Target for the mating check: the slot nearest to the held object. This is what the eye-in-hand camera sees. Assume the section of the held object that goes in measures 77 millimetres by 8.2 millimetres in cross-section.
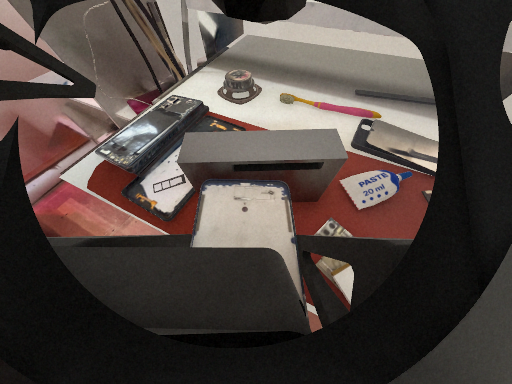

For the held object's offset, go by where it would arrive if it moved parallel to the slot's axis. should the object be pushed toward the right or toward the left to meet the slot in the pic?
toward the right
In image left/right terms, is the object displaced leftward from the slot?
Yes
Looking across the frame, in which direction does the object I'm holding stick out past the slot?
To the left.
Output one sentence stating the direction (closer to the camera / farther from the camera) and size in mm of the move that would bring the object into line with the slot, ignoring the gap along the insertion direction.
Move it 11.0 mm closer to the camera.
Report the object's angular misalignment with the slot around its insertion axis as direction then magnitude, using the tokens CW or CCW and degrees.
CW 5
